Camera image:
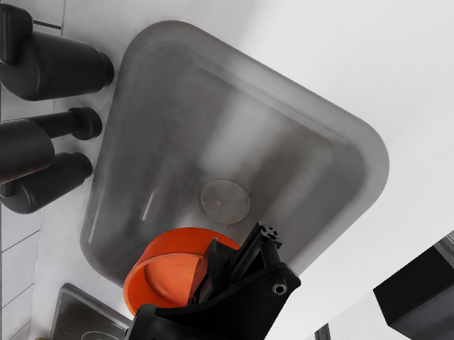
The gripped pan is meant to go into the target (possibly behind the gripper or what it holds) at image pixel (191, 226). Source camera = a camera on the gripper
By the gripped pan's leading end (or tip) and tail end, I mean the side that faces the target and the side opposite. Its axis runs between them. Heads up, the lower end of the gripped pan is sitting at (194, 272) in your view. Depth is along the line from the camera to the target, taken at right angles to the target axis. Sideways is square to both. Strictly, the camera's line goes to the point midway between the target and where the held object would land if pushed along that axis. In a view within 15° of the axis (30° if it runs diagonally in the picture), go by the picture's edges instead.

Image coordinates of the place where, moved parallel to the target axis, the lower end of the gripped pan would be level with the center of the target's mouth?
(199, 262)
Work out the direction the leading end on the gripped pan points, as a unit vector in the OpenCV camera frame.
[0.02, -0.41, 0.91]
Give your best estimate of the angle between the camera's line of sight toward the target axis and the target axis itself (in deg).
42.8 degrees
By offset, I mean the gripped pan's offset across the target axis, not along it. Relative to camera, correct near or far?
Near
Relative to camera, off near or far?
Far
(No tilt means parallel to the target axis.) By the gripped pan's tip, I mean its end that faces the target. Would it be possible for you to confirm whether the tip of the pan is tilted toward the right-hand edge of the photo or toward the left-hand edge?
It is tilted toward the left-hand edge.
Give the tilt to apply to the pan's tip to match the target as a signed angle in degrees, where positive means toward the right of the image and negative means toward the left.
+12.3°
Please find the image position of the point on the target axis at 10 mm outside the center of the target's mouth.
(186, 234)
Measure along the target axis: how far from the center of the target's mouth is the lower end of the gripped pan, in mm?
10.5 mm
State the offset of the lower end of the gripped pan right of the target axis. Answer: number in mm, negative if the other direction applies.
19.3
